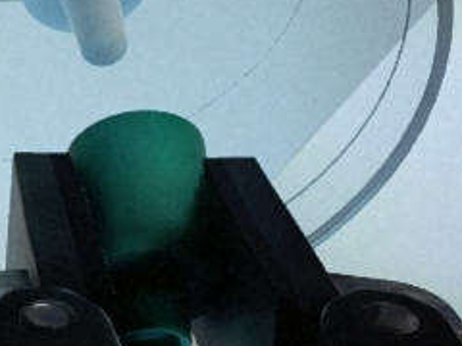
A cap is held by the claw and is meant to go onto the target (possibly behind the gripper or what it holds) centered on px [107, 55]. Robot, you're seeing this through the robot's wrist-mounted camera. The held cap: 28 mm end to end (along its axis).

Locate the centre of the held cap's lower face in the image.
(133,149)

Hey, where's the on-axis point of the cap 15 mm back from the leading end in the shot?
(140,252)

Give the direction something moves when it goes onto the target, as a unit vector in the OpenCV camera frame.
[-0.08, -0.63, 0.77]

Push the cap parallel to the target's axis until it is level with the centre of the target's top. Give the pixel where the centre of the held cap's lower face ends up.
(118,100)

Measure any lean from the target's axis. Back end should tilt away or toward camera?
toward

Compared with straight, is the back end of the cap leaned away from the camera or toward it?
Away from the camera

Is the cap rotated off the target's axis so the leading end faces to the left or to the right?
Right

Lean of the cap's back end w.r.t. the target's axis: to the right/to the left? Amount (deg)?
10° left

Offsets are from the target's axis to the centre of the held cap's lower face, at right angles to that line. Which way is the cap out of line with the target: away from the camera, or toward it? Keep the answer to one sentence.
It is out of line away from the camera.

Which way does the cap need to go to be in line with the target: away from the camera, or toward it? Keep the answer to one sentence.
It needs to go toward the camera.
